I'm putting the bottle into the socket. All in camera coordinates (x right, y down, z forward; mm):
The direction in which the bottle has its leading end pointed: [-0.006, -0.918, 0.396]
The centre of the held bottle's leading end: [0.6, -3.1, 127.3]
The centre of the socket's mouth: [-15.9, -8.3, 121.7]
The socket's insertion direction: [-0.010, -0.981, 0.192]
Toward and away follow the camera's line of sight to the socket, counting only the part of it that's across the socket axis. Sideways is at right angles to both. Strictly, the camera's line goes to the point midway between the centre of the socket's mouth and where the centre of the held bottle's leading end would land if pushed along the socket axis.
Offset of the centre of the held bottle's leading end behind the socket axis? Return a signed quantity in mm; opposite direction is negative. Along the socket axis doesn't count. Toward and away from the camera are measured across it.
5.4
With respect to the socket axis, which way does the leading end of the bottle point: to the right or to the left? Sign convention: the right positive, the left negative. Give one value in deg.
0.9
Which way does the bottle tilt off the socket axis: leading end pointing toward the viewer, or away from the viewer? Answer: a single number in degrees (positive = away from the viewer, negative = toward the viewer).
12.2
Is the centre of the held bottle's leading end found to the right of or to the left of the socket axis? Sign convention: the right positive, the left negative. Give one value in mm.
16.8
